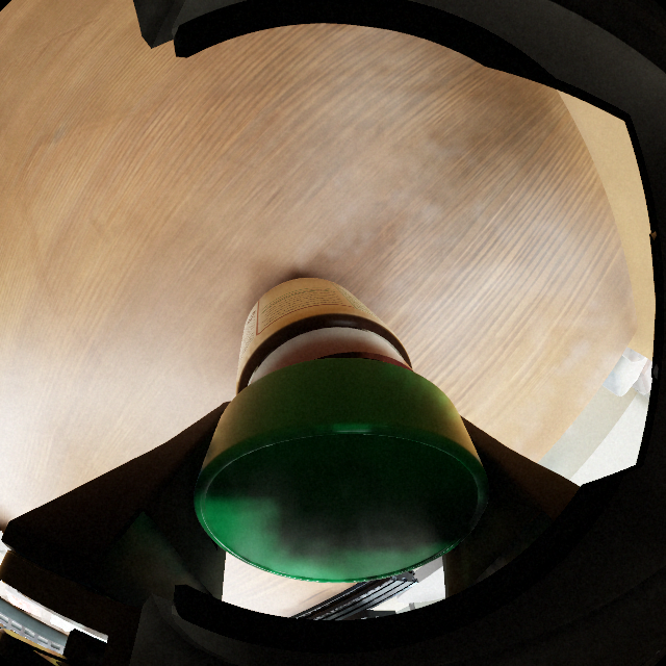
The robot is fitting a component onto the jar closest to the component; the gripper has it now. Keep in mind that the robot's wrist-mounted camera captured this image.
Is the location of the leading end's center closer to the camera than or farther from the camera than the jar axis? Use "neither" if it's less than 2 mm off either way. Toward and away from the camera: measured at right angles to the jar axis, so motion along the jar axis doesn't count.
Closer
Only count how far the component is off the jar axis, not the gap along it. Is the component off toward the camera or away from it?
toward
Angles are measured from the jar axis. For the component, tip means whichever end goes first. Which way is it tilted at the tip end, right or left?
right
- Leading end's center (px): (340, 467)
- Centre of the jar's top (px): (343, 438)
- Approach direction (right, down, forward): [-0.21, -0.37, 0.90]
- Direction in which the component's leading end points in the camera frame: [-0.01, -0.41, 0.91]
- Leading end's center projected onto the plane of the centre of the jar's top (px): (329, 434)
